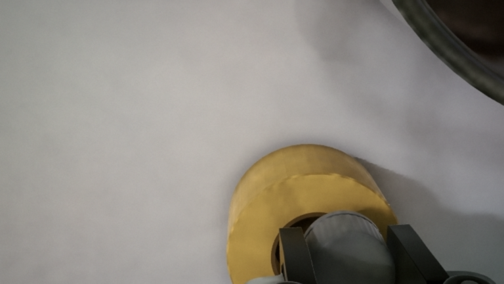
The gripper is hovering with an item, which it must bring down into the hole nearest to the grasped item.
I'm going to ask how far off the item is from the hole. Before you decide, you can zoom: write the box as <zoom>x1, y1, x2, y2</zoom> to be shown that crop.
<zoom>210, 74, 420, 284</zoom>
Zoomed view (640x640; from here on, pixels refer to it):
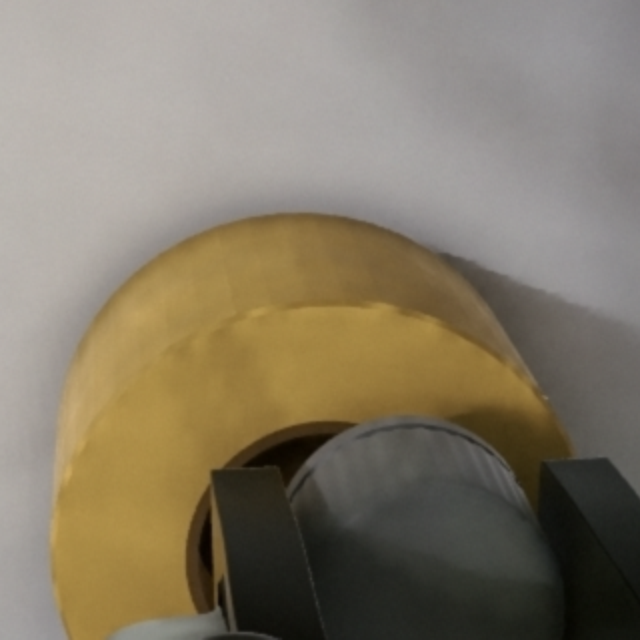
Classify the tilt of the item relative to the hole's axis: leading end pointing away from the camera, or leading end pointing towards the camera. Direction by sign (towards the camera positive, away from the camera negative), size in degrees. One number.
-3.7
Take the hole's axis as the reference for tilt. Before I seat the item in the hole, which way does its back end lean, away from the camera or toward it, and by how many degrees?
Toward the camera, by 3.7 degrees.
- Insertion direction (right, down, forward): [-0.02, -0.30, 0.95]
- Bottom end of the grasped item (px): (400, 547)
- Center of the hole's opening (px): (321, 555)
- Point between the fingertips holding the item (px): (404, 550)
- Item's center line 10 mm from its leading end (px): (417, 592)
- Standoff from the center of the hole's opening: 15.2 mm
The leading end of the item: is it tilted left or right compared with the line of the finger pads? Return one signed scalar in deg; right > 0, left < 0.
+0.9
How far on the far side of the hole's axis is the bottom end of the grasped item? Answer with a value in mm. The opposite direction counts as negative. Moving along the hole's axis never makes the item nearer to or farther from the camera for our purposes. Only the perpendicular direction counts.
-7.2
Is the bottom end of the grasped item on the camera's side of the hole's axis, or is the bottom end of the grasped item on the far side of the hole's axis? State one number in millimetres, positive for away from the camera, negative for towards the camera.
-7.2
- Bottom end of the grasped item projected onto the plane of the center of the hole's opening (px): (377, 481)
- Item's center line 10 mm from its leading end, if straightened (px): (418, 598)
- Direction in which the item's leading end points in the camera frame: [0.00, -0.24, 0.97]
